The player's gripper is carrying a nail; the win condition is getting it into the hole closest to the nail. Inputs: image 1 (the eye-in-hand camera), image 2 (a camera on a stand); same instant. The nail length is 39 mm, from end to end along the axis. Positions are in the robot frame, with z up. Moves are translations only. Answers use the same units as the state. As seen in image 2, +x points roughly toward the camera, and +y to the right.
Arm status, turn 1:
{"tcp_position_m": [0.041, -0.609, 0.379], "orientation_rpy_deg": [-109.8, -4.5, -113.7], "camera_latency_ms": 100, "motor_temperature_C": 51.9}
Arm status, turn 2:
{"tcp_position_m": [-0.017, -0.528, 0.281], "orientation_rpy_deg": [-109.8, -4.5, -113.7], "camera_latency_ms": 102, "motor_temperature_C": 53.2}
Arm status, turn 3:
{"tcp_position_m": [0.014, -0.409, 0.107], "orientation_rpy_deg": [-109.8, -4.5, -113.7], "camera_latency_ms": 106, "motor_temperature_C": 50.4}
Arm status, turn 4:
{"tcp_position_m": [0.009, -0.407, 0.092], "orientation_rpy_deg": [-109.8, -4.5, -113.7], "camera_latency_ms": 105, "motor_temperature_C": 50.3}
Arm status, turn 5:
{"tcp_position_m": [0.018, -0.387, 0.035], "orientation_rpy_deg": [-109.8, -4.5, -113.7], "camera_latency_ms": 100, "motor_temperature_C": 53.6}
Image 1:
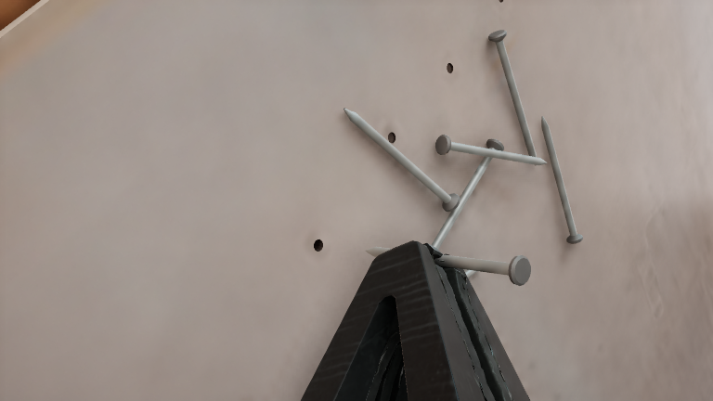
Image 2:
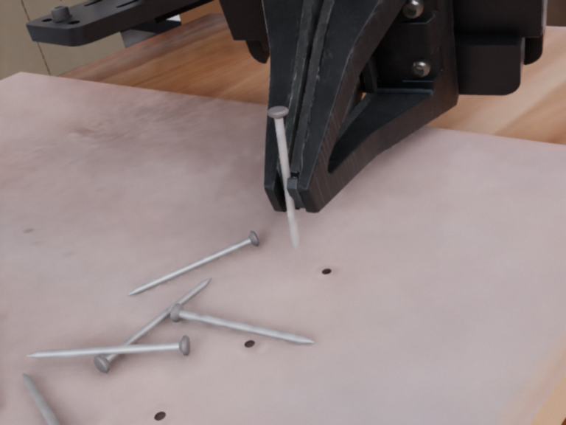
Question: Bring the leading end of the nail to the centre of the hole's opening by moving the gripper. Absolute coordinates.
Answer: [0.019, -0.381, 0.028]
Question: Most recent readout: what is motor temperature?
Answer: 53.6 C
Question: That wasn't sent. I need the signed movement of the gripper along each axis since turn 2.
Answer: [0.035, 0.141, -0.246]
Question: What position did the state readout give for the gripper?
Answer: [0.018, -0.387, 0.035]
